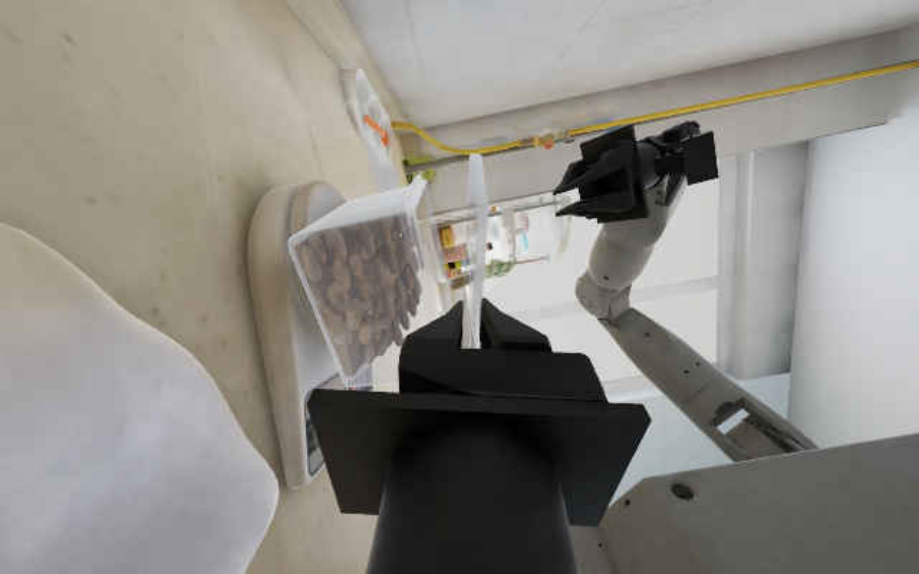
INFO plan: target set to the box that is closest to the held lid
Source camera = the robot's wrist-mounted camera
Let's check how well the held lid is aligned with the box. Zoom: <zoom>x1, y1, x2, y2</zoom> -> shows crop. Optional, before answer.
<zoom>290, 120, 640, 470</zoom>
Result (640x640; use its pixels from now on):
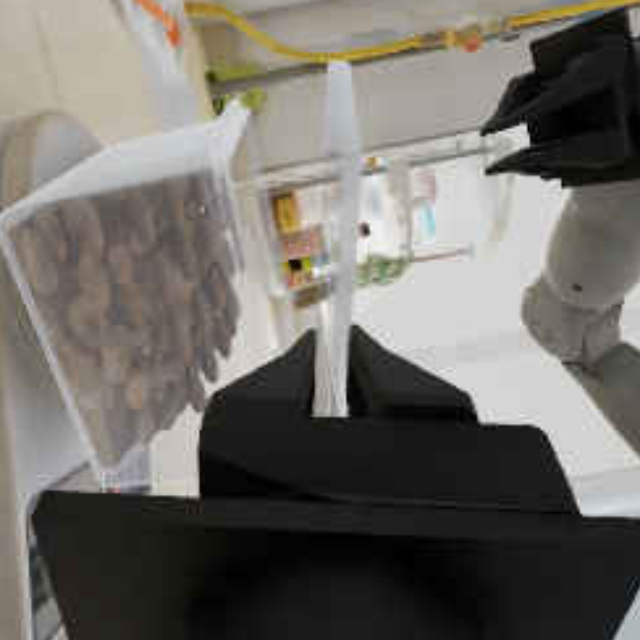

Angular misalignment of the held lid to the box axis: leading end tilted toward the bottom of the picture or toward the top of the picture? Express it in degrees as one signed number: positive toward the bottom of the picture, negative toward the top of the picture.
-13

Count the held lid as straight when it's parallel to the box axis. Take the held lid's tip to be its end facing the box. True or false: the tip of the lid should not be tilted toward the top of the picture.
True

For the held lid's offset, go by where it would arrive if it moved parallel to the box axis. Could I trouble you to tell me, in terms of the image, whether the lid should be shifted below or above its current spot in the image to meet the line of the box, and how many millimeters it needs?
Below, 3.0 mm

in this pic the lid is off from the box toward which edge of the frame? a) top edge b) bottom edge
a

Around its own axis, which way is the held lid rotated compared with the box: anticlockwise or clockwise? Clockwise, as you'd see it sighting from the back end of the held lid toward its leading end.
Anticlockwise

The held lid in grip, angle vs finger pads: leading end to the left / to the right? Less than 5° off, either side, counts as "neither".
Left

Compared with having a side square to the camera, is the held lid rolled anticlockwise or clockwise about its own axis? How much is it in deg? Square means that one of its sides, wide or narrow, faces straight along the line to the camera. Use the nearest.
26° anticlockwise

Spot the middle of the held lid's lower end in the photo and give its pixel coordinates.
(321, 245)

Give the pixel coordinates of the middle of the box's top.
(270, 261)

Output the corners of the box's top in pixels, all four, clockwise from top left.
(248, 106), (291, 309), (300, 485), (223, 161)

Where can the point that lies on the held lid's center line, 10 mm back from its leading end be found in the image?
(344, 246)

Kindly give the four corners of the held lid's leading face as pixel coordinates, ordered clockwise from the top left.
(328, 56), (319, 281), (310, 498), (324, 161)

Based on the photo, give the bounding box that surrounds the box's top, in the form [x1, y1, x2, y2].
[223, 106, 300, 485]

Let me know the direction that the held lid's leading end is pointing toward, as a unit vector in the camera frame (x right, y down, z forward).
[-1.00, -0.04, 0.02]

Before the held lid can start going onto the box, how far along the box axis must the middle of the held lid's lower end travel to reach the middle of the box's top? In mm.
23.9 mm

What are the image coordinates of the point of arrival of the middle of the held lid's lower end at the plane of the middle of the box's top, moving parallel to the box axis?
(266, 255)

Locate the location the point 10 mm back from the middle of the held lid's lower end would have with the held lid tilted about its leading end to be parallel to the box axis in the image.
(343, 241)

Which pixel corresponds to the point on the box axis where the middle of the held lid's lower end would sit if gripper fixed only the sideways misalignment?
(322, 252)
